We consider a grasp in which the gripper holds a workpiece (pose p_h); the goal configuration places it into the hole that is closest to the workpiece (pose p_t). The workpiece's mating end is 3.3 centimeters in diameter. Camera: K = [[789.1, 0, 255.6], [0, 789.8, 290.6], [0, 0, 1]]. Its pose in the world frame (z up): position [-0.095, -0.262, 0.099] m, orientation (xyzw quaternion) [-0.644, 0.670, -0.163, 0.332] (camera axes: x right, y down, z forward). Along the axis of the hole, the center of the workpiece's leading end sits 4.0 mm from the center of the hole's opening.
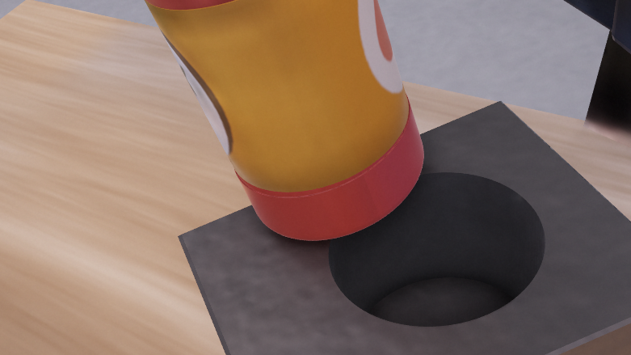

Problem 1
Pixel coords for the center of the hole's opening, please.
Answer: (432, 243)
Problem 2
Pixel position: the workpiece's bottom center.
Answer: (338, 179)
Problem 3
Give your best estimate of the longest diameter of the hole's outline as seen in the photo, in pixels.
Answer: 217 px
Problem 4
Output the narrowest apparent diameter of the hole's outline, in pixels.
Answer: 152 px
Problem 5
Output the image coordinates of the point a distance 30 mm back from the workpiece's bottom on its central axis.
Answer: (282, 45)
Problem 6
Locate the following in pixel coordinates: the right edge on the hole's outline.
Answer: (542, 224)
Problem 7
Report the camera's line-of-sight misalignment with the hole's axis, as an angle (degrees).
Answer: 44°
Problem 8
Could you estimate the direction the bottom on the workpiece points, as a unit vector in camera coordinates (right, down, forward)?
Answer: [0.37, 0.62, 0.69]
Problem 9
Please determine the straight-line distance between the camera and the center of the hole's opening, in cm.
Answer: 14.1 cm
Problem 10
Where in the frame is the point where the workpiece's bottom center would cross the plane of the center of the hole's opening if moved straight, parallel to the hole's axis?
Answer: (341, 195)
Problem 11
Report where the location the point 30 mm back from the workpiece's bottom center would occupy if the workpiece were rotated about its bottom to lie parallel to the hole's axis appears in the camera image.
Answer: (308, 38)
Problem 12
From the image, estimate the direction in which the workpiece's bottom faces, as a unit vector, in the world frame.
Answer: [0.00, -0.14, -0.99]
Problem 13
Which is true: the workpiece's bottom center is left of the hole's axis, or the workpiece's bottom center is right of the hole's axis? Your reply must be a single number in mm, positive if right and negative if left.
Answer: -15
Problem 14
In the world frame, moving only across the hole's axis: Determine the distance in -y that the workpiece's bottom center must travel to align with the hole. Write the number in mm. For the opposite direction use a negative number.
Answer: 16
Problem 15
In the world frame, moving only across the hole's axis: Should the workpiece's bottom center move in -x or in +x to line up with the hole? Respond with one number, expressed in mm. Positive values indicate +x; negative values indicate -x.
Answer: -16
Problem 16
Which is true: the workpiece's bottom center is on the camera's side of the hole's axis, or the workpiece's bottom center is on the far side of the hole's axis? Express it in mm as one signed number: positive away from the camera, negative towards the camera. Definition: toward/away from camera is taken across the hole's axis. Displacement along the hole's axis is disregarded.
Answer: 17
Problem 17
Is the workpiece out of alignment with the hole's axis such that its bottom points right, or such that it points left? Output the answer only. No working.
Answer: right
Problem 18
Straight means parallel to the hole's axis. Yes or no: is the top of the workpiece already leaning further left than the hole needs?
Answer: yes
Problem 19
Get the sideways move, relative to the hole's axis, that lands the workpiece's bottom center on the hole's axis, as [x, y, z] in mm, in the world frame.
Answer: [-15.7, -15.6, 0.0]
